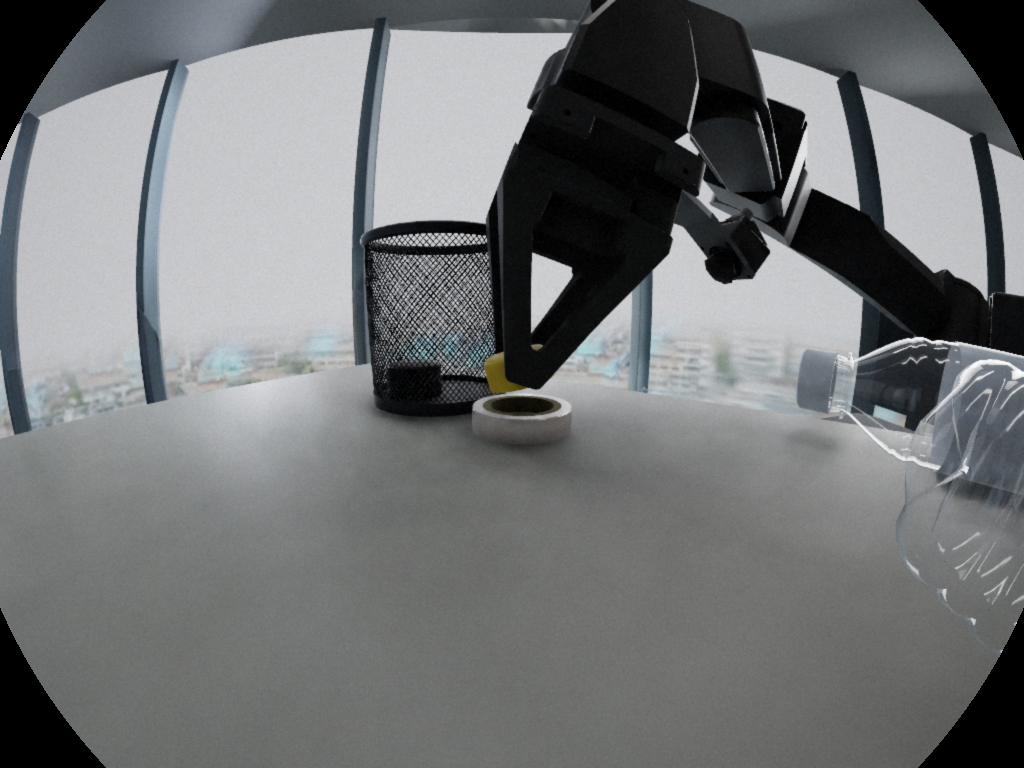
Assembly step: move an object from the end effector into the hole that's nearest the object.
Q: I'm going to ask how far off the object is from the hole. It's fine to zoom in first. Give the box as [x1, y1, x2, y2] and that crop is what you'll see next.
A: [460, 350, 580, 470]
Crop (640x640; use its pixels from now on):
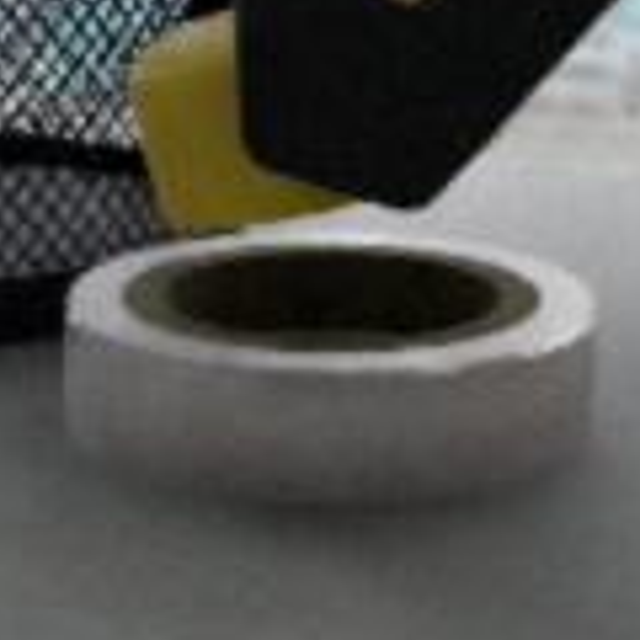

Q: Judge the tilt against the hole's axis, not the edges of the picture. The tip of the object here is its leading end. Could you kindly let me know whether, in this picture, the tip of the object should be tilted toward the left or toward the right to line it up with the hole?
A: The tip should be tilted toward the left.

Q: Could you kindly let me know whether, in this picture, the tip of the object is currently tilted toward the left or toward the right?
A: The tip is tilted toward the right.

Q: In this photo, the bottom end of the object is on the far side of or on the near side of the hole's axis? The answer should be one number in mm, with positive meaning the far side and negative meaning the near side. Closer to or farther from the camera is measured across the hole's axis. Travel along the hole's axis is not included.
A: -11.8

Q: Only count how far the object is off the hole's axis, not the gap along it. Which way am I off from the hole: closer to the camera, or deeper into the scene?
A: Closer to the camera.

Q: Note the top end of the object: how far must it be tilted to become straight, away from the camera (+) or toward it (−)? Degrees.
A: 2°

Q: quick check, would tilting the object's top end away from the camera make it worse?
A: no

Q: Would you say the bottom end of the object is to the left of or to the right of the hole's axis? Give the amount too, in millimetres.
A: 0.0 mm

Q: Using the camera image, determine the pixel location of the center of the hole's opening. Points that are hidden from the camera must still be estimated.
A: (331, 292)

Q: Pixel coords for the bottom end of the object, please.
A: (331, 165)

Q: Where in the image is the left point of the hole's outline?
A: (161, 290)

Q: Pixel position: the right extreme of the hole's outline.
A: (501, 293)

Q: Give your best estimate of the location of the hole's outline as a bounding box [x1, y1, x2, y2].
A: [161, 251, 501, 340]

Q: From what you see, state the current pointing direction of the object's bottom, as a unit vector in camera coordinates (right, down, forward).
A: [0.25, 0.94, 0.23]

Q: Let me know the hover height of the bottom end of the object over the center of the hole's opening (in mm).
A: 13.8 mm

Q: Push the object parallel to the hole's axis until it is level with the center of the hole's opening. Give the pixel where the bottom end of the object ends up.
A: (330, 329)
